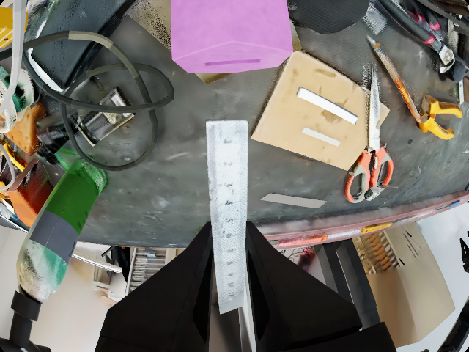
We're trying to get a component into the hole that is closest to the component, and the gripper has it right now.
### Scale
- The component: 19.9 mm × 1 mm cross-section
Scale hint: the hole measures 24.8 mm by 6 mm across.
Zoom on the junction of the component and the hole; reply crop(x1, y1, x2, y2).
crop(90, 50, 330, 290)
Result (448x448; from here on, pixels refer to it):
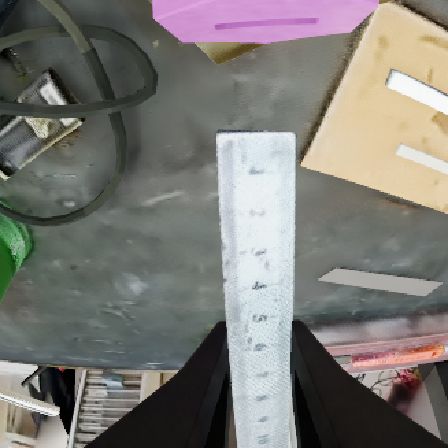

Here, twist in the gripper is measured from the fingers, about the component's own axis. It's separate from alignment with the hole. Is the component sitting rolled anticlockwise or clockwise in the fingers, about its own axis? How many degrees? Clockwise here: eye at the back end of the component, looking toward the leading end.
14.4° clockwise

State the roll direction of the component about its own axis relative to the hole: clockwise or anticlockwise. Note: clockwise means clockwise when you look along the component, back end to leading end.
clockwise

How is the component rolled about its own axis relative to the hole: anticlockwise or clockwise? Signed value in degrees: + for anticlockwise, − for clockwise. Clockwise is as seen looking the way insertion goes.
-16.0

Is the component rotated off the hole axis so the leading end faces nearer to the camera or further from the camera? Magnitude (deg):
0.4° further

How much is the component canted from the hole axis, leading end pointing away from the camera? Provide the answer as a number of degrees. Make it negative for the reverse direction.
0.4

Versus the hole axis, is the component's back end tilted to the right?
no

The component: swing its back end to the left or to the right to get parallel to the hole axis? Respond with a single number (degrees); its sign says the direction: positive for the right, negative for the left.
3.6

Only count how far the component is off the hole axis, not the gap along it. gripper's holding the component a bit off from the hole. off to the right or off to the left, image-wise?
to the left
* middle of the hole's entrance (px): [266, 22]
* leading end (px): [257, 128]
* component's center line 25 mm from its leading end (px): [258, 228]
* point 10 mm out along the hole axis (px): [269, 62]
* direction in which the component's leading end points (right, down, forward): [0.00, -0.95, -0.31]
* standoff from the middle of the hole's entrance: 25.6 mm
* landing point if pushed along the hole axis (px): [249, 24]
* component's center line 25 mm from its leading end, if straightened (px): [264, 228]
